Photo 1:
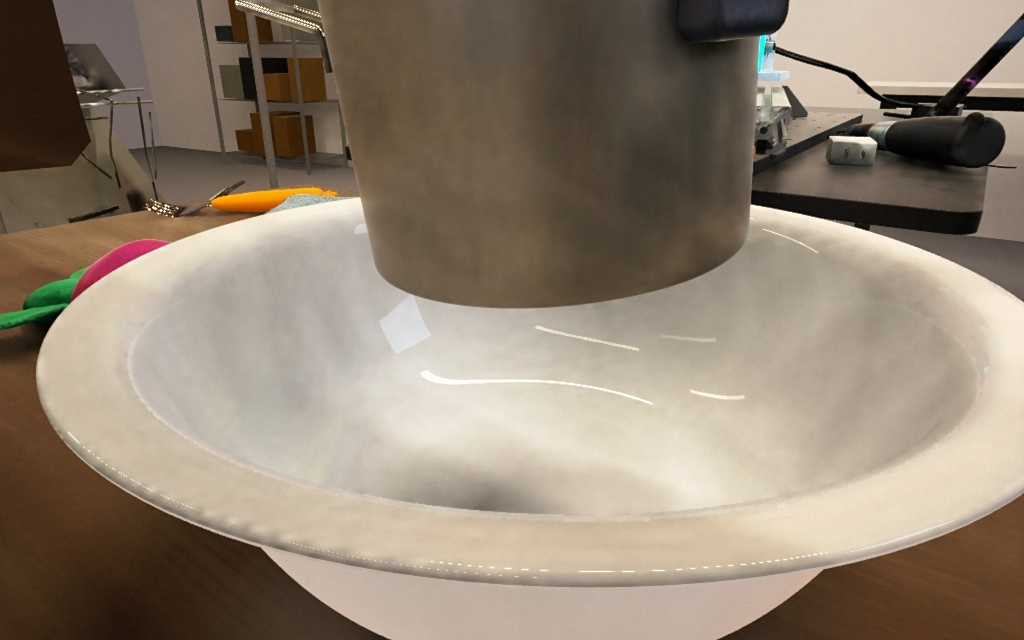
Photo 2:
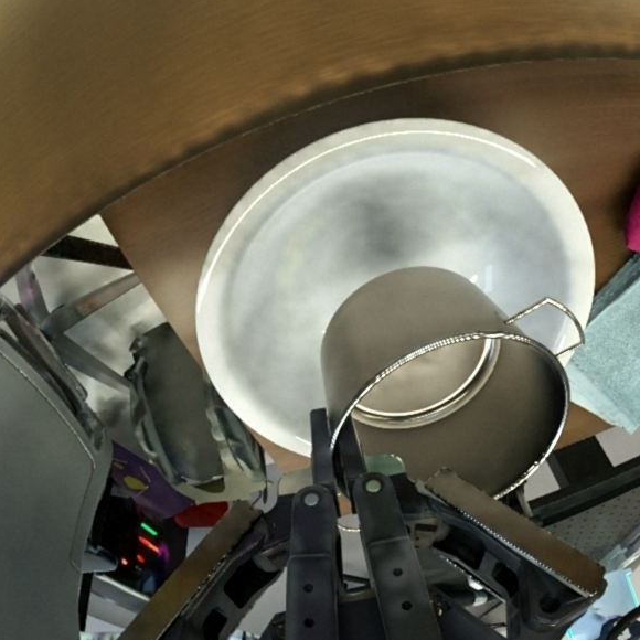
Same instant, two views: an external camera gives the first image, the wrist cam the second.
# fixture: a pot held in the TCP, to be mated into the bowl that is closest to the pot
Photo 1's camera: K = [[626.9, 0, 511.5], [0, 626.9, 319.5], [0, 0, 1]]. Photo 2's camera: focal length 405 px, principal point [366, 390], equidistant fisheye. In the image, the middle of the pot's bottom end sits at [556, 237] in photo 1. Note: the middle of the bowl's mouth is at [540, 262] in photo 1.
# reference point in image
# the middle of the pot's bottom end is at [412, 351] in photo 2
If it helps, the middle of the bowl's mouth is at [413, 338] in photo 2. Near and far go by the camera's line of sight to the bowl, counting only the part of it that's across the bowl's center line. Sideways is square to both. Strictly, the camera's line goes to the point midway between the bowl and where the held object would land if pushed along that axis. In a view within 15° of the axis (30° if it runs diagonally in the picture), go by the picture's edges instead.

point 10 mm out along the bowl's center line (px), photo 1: [541, 224]
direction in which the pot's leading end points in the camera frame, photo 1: [0.11, 0.90, 0.41]
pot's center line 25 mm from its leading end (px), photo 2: [427, 381]
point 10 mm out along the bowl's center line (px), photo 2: [418, 350]
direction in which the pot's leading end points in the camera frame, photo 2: [-0.18, -0.60, 0.78]
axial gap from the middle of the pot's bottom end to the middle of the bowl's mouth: 6.4 mm
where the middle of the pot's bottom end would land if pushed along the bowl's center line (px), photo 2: [409, 343]
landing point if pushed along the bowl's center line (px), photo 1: [555, 262]
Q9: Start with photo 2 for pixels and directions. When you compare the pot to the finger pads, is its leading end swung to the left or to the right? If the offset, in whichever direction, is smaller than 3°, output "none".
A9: none
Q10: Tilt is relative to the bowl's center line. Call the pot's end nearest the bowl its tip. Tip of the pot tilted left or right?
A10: Left
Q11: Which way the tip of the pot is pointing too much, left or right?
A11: It points too much to the left.
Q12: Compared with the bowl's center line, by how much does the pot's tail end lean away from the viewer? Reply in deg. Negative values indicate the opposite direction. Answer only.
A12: -5
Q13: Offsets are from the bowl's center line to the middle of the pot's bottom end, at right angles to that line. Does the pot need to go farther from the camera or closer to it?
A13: Closer to the camera, by 2.5 mm.
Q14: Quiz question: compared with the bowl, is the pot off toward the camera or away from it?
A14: Away from it
